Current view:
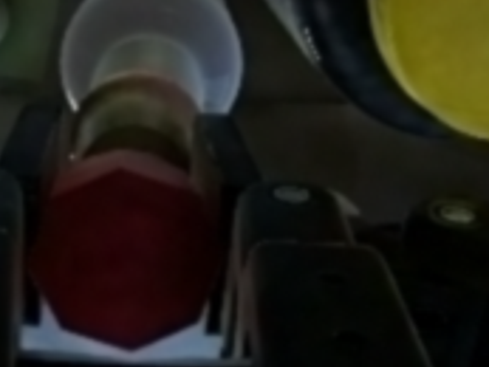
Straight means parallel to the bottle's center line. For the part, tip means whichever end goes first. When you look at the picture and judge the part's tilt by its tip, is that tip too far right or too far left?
The tip is too far left.
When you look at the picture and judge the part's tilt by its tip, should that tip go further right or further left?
The tip should go further right.
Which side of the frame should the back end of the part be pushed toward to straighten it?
Left
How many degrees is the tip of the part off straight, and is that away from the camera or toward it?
9°, away from the camera
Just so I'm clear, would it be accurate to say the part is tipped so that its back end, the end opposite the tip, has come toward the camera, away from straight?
Yes
